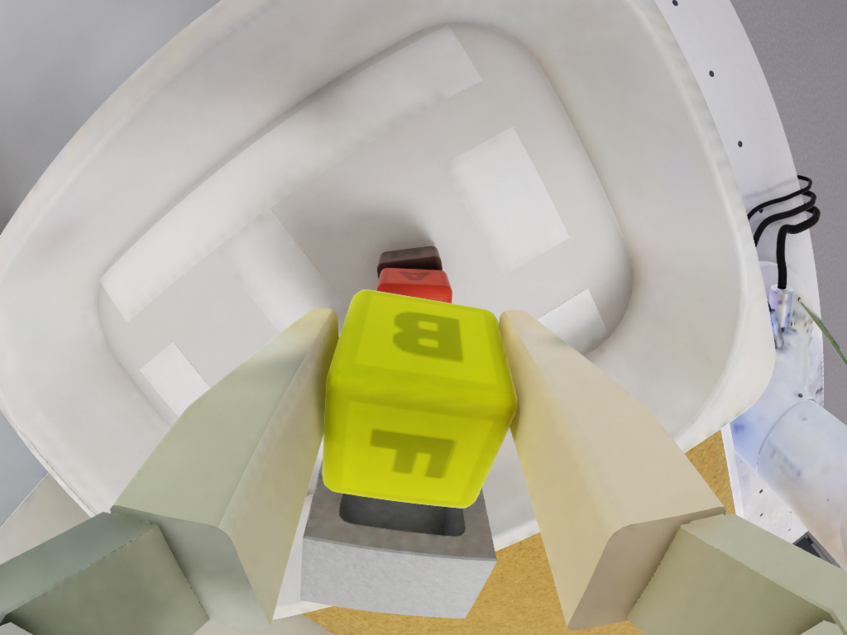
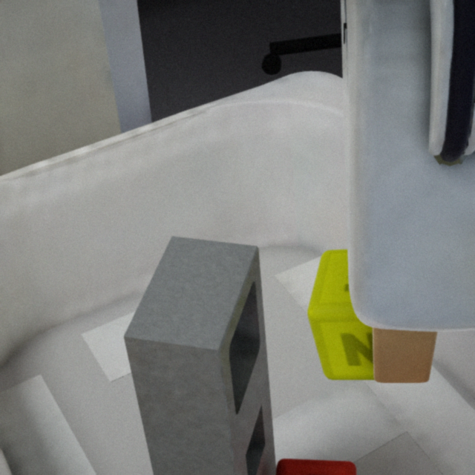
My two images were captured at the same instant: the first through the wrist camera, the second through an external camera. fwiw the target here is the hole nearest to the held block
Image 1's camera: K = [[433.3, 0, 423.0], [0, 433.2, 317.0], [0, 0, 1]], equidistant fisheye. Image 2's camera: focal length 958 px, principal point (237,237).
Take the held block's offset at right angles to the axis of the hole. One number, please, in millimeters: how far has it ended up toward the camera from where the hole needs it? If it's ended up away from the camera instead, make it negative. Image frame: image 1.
+17.3 mm
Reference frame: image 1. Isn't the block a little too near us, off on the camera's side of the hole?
Yes
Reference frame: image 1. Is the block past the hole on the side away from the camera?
No
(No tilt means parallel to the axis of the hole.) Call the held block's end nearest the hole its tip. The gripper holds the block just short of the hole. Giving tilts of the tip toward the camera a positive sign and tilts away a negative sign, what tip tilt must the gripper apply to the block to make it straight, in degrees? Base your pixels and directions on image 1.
+11°
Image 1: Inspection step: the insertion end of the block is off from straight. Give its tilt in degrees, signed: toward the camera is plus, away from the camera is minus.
-11°
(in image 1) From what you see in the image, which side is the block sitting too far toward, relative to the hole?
The left
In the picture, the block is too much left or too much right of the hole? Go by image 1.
Too much left
